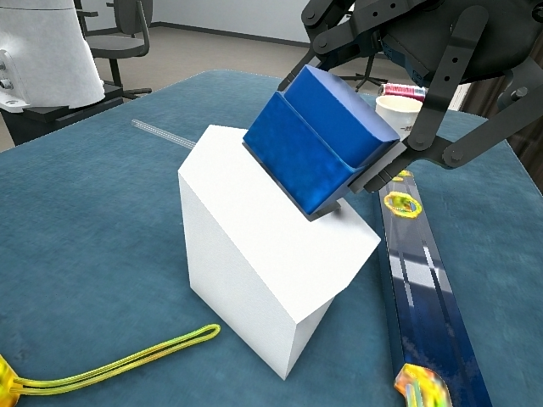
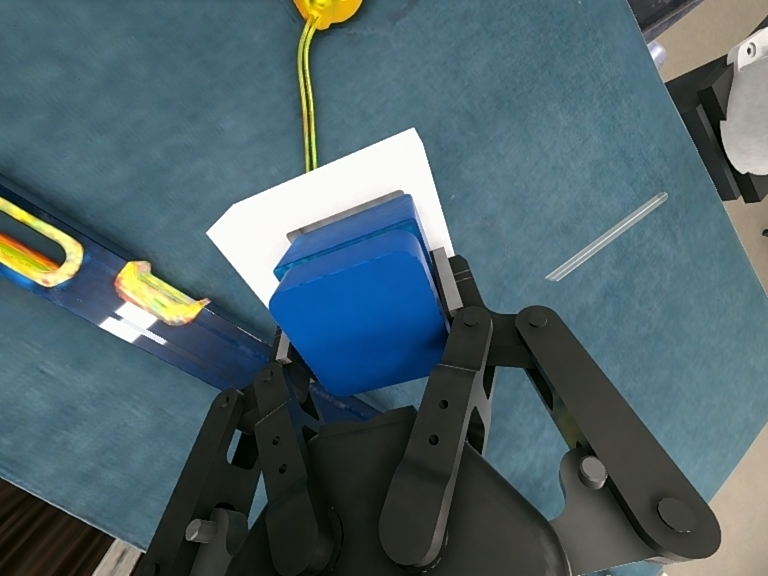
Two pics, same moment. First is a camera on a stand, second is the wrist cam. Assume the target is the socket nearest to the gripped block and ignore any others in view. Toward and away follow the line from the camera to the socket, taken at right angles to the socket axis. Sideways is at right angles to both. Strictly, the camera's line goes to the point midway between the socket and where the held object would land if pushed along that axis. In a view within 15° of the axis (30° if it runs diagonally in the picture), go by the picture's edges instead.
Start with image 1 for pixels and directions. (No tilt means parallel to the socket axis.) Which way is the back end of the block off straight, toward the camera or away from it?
Toward the camera, by 5.8°.
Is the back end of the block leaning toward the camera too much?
Yes
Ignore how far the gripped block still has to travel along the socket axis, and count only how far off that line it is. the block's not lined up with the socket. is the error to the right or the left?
to the left
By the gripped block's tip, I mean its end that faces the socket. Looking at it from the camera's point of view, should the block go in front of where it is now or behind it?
front
